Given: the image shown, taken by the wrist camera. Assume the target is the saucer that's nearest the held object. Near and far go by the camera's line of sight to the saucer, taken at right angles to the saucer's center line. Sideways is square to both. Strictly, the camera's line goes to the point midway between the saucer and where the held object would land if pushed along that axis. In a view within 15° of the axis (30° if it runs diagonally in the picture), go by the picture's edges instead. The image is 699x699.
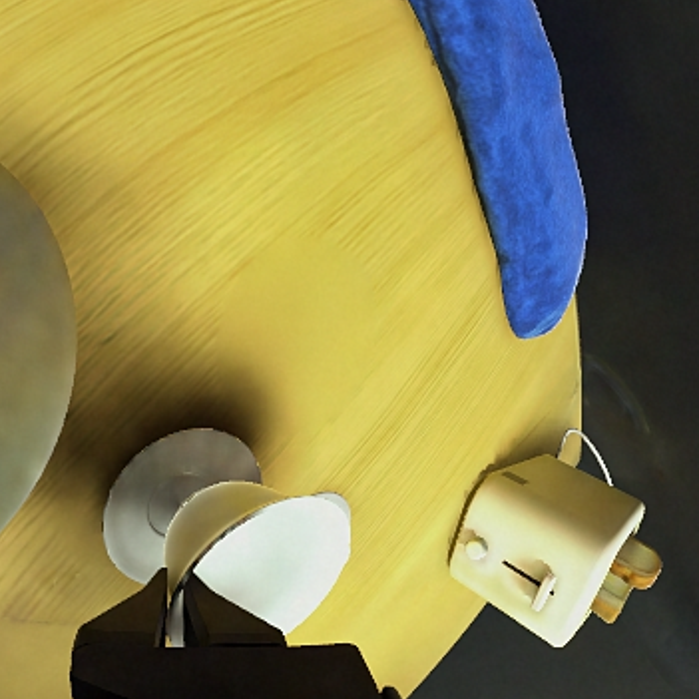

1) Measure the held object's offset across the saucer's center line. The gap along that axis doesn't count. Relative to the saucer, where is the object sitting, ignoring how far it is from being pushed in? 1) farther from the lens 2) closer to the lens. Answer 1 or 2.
2
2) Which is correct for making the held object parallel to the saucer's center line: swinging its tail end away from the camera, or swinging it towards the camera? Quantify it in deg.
Towards, 5°
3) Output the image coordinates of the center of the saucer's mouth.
(189, 514)
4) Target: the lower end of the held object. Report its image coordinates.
(206, 518)
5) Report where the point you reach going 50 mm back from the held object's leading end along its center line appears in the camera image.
(264, 586)
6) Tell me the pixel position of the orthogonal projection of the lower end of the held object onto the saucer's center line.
(206, 531)
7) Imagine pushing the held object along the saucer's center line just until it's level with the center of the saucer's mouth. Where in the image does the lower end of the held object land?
(189, 500)
